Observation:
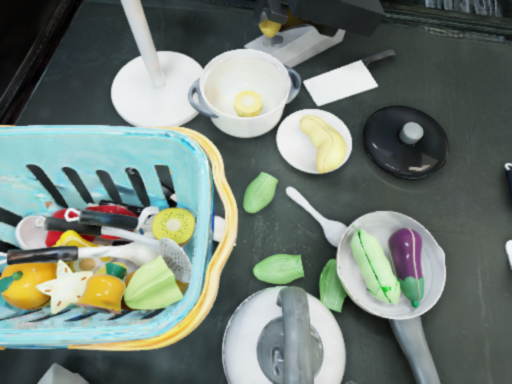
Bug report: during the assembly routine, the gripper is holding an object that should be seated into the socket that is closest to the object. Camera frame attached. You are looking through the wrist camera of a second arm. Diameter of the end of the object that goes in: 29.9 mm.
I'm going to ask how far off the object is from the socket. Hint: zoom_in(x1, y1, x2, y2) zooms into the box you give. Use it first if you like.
zoom_in(210, 0, 310, 100)
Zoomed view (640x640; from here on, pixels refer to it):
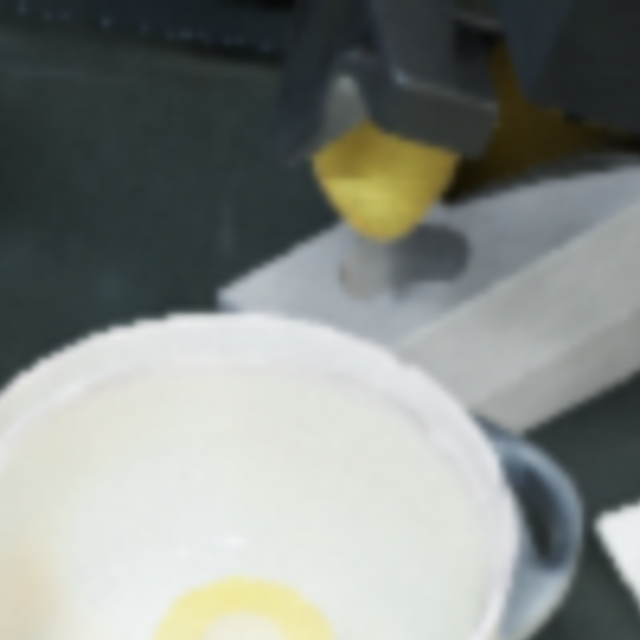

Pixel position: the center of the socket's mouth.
[404, 263]

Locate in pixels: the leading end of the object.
[382, 238]

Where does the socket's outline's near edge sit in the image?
[411, 301]

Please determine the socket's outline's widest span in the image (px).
135 px

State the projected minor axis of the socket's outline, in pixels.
74 px

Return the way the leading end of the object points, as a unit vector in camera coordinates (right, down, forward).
[0.01, 0.64, 0.77]

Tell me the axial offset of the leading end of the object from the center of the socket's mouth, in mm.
6.0 mm

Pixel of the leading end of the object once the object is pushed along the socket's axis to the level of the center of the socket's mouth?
[387, 262]
